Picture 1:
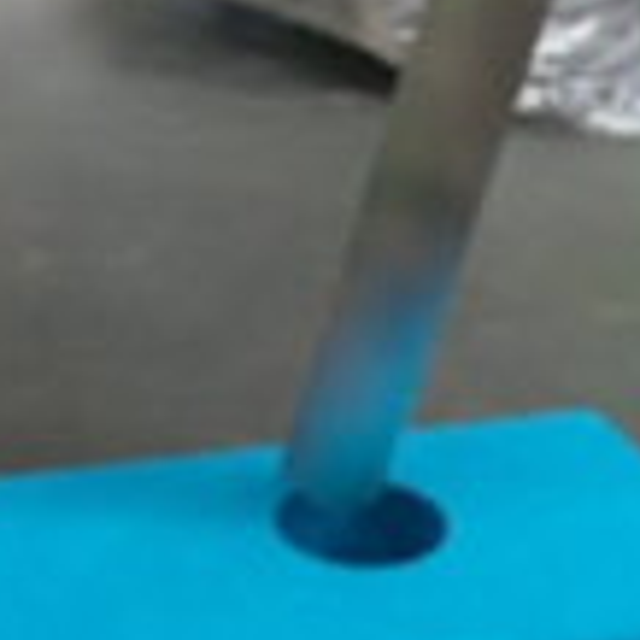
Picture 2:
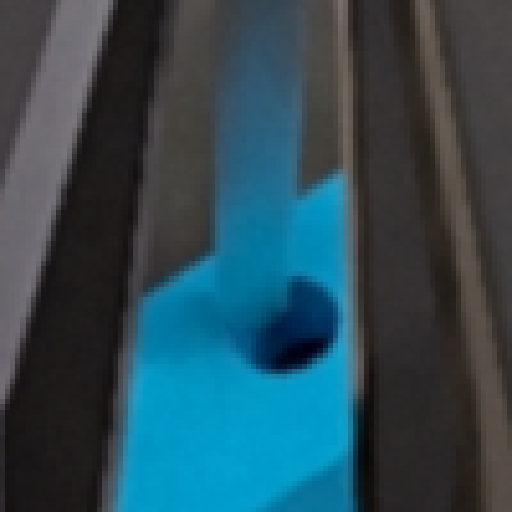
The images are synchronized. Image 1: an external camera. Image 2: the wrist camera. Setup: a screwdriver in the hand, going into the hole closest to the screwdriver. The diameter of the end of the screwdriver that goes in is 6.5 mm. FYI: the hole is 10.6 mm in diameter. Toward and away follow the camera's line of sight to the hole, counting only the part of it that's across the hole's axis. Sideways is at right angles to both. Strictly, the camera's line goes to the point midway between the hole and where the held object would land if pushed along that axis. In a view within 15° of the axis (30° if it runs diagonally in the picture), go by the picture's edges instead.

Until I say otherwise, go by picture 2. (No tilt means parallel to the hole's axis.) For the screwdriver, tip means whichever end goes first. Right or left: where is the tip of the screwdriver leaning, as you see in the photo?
left
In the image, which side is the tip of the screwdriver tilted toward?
Left
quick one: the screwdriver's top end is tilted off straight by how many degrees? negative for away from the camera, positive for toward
+7°
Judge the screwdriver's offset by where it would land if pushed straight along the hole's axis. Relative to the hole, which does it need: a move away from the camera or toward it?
toward
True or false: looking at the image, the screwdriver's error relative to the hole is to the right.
False
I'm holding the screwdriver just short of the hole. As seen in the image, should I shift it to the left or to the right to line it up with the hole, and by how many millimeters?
To the right, 1.3 mm
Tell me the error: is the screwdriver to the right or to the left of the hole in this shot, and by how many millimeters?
To the left, 1.3 millimeters
